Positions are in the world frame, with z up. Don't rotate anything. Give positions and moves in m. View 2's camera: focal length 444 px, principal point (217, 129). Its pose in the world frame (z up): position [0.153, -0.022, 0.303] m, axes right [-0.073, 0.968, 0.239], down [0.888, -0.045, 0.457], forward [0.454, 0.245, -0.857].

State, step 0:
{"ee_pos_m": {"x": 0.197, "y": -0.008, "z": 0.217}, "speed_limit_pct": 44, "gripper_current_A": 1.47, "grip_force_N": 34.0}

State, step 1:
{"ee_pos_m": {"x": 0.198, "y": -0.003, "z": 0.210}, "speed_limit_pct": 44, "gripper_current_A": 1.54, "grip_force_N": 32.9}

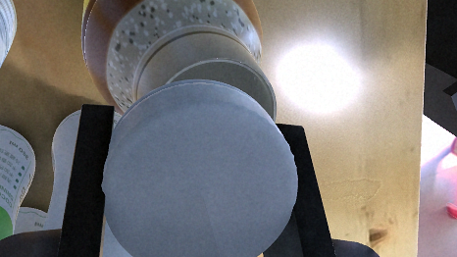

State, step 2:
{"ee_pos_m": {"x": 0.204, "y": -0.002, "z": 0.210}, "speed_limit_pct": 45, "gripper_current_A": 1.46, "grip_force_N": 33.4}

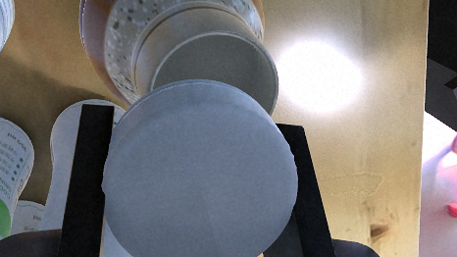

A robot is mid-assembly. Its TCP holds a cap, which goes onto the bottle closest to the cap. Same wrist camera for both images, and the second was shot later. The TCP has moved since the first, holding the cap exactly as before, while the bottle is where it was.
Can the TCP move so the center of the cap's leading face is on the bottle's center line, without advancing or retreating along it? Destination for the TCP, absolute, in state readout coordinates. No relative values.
{"x": 0.192, "y": 0.004, "z": 0.210}
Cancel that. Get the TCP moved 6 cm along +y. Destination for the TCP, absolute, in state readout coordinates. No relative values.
{"x": 0.204, "y": 0.058, "z": 0.210}
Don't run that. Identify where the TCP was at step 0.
{"x": 0.197, "y": -0.008, "z": 0.217}
